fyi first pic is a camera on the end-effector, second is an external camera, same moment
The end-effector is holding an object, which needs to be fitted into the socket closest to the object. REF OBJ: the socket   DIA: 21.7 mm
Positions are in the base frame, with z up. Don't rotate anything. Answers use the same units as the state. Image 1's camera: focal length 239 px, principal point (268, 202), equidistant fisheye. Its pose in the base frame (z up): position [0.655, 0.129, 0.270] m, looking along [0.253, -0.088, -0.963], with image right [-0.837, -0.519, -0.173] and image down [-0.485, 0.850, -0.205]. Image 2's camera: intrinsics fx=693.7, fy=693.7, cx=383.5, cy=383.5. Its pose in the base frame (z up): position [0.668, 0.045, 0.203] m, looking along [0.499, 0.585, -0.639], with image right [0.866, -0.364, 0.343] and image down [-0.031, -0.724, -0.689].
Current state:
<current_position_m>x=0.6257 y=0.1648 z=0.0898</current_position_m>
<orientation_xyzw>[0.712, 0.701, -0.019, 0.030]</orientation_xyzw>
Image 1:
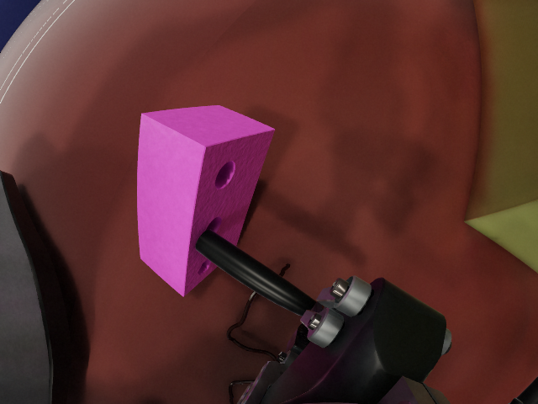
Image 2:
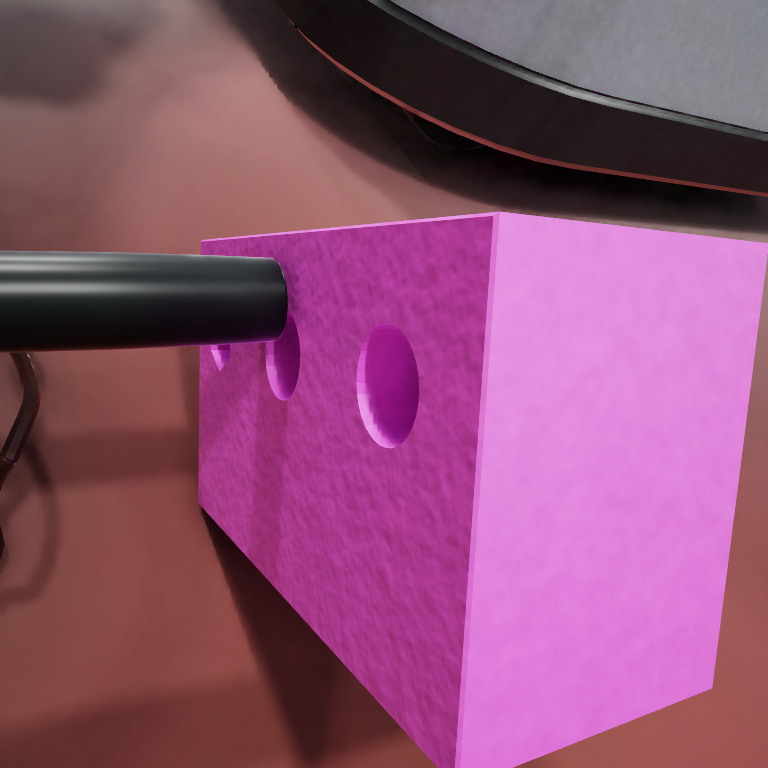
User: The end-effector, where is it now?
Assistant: x=0.6257 y=0.1648 z=0.0898
